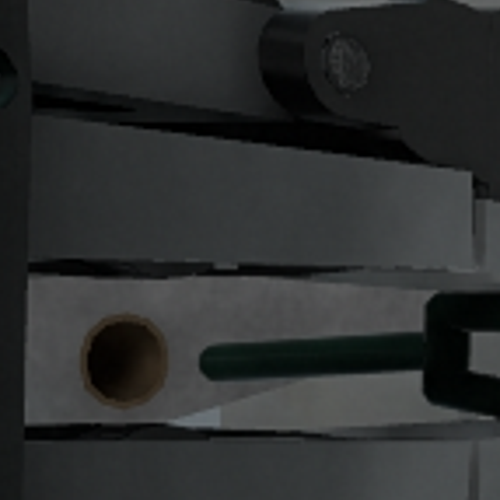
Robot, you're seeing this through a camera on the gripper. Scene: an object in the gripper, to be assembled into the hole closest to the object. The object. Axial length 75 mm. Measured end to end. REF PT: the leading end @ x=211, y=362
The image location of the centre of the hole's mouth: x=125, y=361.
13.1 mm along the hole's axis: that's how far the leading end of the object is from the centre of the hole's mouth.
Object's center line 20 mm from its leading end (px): x=364, y=361
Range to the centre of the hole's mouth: 21.4 cm
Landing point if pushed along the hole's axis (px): x=111, y=364
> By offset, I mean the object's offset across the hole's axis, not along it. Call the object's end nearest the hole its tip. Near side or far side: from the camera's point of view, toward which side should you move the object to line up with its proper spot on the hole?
Far side
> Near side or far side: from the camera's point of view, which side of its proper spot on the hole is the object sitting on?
Near side
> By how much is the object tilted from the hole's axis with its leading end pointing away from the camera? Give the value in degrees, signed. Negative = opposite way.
1
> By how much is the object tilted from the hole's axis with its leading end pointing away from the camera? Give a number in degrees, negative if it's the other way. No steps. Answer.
1
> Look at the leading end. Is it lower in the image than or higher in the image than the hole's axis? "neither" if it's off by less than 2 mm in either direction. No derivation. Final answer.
neither
